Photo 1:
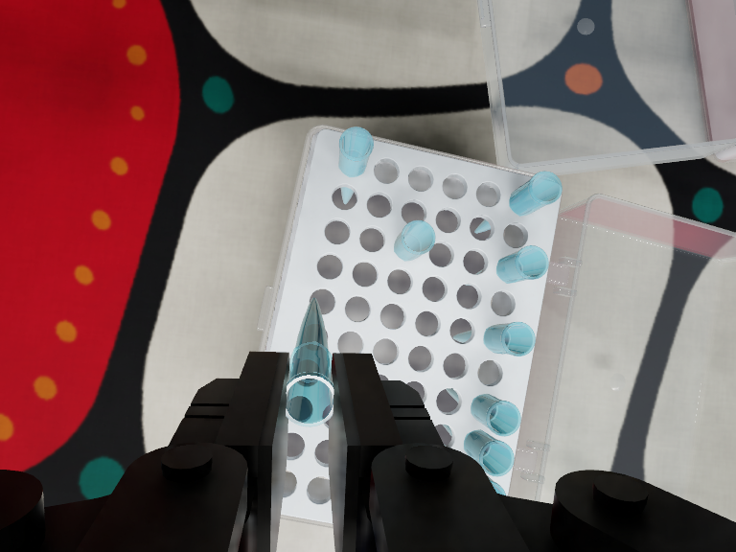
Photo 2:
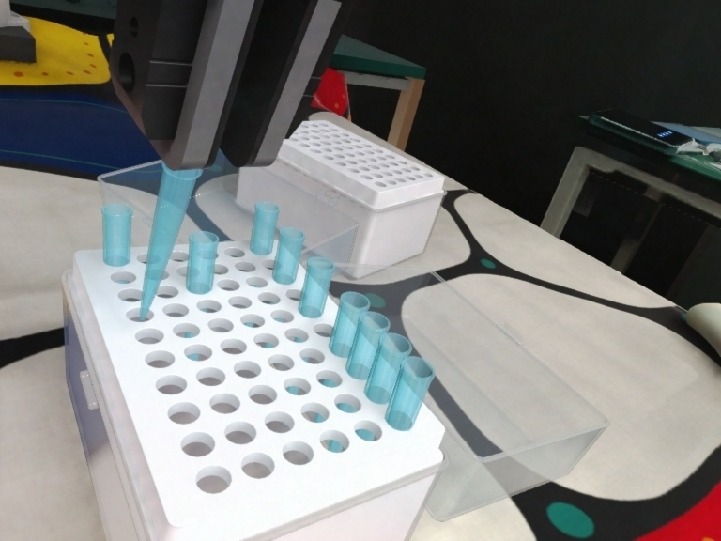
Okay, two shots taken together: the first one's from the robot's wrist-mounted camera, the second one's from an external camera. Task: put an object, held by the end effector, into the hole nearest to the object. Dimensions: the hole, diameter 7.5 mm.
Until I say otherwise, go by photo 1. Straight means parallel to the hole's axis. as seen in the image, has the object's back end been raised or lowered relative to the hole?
it's been lowered.
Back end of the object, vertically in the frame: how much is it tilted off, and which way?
16°, down
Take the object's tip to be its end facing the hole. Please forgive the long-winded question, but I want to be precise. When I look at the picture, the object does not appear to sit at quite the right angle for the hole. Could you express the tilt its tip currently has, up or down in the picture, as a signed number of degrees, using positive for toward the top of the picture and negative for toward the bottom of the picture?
+16°
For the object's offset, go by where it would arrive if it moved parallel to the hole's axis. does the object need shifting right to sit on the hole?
yes
